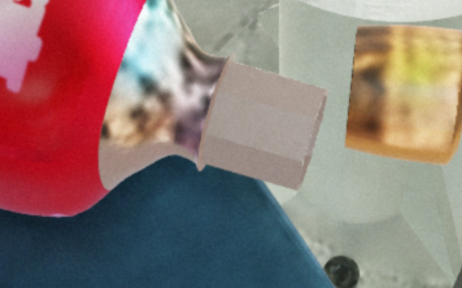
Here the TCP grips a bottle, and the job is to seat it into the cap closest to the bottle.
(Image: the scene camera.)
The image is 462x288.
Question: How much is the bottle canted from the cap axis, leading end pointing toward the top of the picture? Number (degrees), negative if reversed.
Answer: -11
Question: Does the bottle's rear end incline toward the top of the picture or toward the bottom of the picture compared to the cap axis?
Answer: Up
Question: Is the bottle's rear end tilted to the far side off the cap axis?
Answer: Yes
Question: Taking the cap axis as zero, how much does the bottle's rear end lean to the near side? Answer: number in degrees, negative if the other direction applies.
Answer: -4
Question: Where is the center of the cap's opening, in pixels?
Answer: [350, 86]
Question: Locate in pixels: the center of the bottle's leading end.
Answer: [313, 139]
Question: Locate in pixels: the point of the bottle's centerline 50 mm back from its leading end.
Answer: [95, 74]
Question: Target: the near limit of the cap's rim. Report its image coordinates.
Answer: [351, 85]
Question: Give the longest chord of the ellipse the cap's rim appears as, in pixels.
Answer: 116 px
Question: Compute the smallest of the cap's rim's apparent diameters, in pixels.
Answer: 1 px
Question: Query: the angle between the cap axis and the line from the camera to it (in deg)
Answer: 90 deg
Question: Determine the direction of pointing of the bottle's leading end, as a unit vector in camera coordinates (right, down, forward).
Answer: [0.96, 0.29, 0.04]
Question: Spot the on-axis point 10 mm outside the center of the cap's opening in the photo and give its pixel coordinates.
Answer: [306, 81]
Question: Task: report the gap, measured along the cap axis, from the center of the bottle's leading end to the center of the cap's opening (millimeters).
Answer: 7.0 mm
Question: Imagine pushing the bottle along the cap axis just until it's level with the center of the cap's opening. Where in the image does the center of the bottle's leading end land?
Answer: [345, 143]
